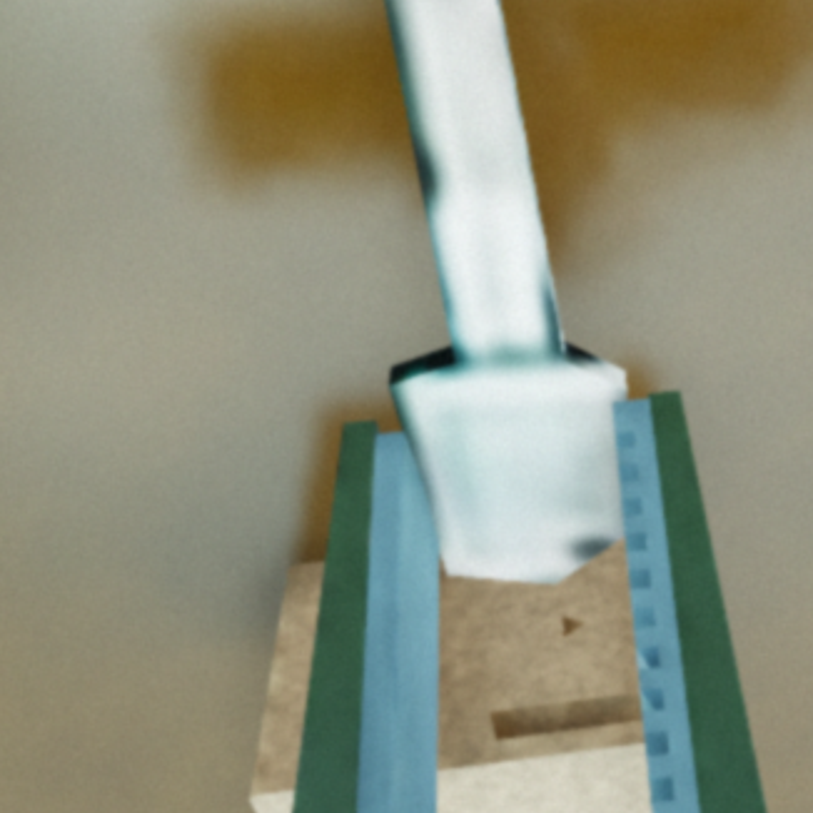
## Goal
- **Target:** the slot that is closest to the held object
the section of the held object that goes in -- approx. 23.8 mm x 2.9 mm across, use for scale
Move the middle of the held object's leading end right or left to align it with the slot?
Right

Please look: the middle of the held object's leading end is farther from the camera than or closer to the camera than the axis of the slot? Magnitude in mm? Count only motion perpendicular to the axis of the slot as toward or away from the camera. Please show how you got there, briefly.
Leading end at (542,575), slot at (578,714)
Gap along the axis ≈ 32.6 mm
Pushed straight in, it lands at (570,732)
Its miss has a component of 16.1 px closer to the camera
Scale that way ≈ 5.77 px/mm
Offset = 16.1 / 5.77 = 2.8 mm
Final answer: Closer, 2.8 mm

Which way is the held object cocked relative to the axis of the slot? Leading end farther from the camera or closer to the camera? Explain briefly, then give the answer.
Leading end at (542,575)
50 mm back along its center line: (484,280)
If it were straight, that would be at (479,239)
The difference has a component of 36.6 px closer to the camera
At about 5.16 px/mm, that's 36.6 / 5.16 = 7.1 mm
Its back end leans asin(7.1 / 50) = 8° that way, so its leading end points farther from the camera
Final answer: Farther

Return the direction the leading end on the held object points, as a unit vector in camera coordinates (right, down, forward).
[0.08, 0.71, 0.70]
